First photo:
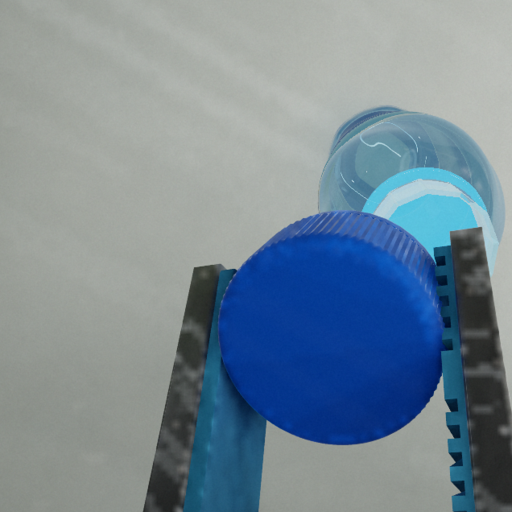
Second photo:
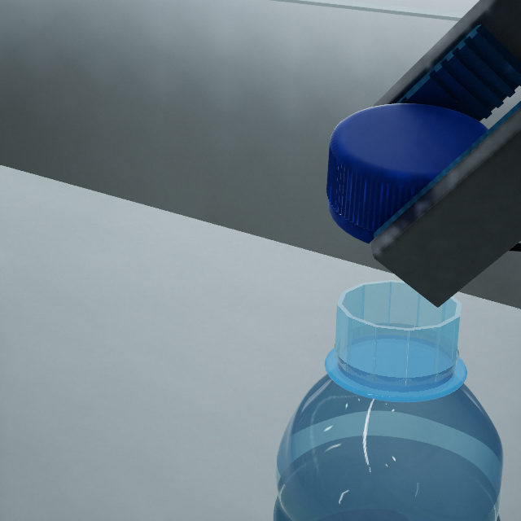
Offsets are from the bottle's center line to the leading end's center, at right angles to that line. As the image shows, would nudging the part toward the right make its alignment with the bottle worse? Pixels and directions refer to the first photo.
No
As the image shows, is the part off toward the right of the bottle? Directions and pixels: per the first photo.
No
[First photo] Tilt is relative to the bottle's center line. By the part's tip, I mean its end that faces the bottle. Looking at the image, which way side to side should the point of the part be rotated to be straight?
Left
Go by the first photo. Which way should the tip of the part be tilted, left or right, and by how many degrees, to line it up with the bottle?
Left, 12 degrees
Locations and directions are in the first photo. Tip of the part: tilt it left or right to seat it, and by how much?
Left by 12°
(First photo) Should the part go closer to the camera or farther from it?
Farther
